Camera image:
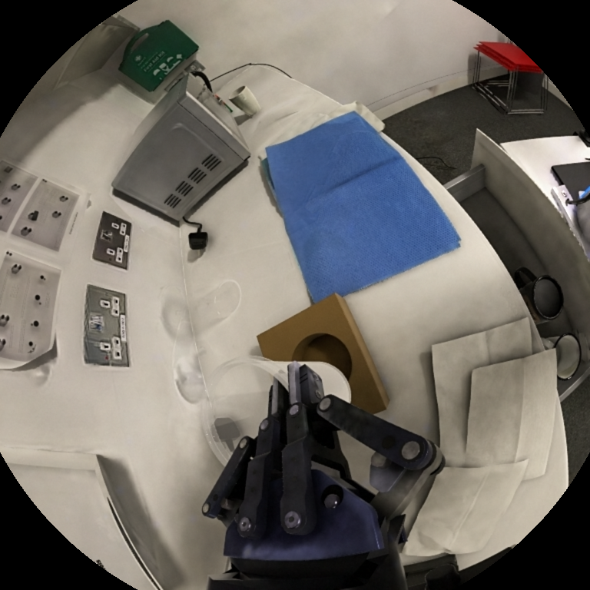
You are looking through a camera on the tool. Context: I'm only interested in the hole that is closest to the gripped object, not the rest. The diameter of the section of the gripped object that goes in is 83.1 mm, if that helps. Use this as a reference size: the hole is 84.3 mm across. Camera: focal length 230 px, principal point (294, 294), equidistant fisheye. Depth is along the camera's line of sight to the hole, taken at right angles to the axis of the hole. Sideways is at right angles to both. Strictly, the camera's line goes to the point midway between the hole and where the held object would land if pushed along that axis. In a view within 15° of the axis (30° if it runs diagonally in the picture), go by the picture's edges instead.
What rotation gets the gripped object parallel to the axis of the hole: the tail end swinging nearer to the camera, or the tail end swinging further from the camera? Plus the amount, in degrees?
0°
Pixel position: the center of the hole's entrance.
(320, 365)
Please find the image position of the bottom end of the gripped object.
(318, 394)
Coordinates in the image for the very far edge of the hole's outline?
(292, 374)
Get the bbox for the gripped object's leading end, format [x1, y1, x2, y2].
[288, 361, 351, 426]
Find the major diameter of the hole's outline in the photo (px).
64
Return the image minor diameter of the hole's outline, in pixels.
60
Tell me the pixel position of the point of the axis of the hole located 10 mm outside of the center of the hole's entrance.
(317, 365)
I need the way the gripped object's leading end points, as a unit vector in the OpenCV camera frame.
[0.47, 0.20, 0.86]
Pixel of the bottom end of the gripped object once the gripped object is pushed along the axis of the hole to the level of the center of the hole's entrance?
(326, 390)
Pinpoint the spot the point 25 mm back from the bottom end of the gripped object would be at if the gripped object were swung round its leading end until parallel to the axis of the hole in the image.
(309, 398)
